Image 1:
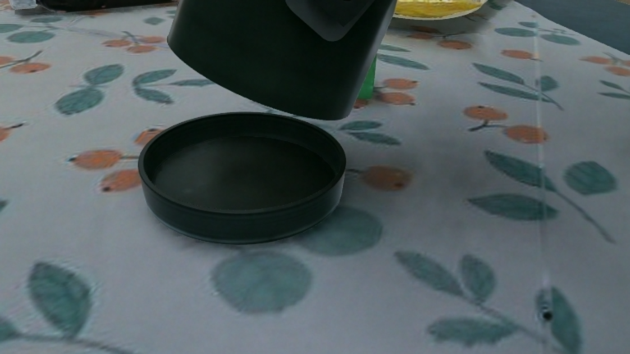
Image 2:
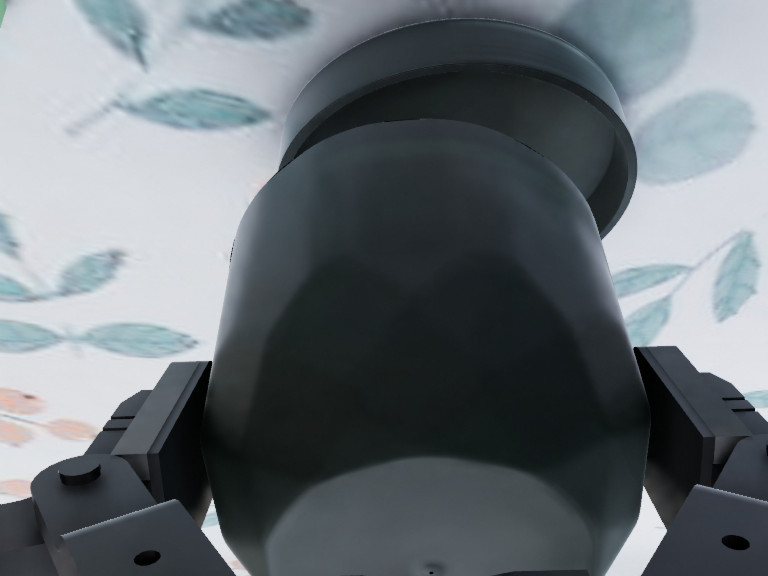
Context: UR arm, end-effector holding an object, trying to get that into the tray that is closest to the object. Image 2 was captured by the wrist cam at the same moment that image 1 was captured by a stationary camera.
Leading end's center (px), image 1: (263, 72)
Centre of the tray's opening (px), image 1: (244, 153)
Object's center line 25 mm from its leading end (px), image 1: (286, 12)
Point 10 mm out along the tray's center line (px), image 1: (244, 131)
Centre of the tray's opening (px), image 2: (454, 200)
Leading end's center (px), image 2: (416, 291)
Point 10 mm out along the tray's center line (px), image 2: (458, 234)
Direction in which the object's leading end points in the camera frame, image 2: [0.00, -0.58, 0.82]
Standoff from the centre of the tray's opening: 0.0310 m
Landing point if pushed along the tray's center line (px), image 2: (409, 177)
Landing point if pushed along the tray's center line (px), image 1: (263, 140)
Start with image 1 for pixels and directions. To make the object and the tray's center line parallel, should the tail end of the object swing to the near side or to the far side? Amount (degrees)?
Near side, 3°
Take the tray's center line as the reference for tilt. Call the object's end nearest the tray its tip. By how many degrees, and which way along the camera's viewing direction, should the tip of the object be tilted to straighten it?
3° away from the camera
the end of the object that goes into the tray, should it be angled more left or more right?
right
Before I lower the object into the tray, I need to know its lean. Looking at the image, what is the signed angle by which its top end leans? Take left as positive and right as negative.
-21°
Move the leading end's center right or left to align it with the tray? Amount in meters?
Left, 0.0080 m
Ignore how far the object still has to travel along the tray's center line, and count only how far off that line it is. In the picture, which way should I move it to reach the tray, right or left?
left
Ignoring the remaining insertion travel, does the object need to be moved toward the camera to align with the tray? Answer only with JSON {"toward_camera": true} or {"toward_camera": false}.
{"toward_camera": true}
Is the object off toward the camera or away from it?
away
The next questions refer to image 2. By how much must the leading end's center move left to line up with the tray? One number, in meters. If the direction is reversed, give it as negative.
-0.0099
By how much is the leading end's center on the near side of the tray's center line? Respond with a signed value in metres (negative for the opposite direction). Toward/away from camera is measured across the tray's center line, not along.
0.0097
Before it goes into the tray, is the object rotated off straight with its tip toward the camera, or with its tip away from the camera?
It's rotated with its tip away from the camera.
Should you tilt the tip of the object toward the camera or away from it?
toward
